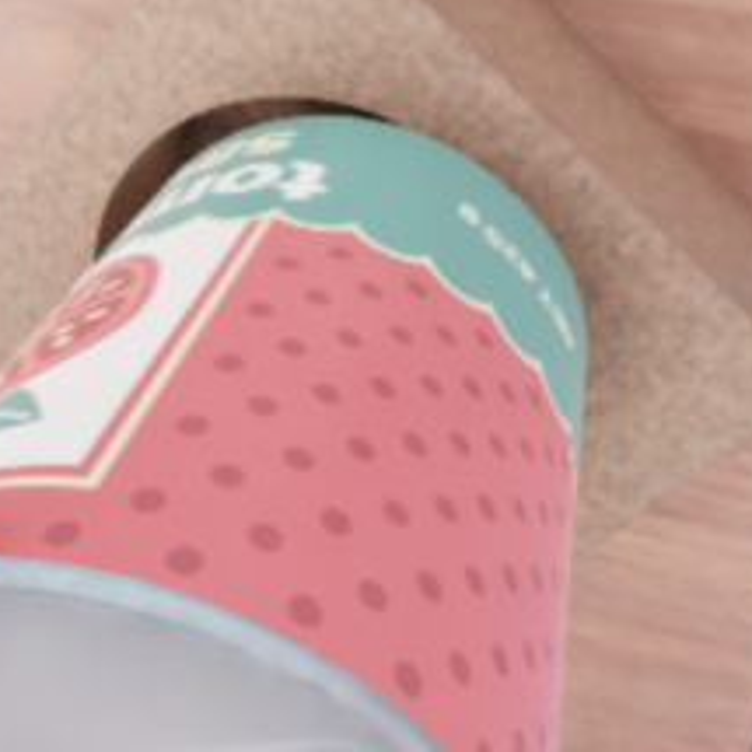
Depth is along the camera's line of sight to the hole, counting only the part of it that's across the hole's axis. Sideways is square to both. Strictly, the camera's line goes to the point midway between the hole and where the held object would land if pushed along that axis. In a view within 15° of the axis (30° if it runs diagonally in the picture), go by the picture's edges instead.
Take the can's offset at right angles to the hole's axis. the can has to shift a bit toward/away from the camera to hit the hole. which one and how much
away, 3 mm
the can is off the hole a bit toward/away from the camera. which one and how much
toward, 3 mm
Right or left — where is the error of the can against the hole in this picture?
Right
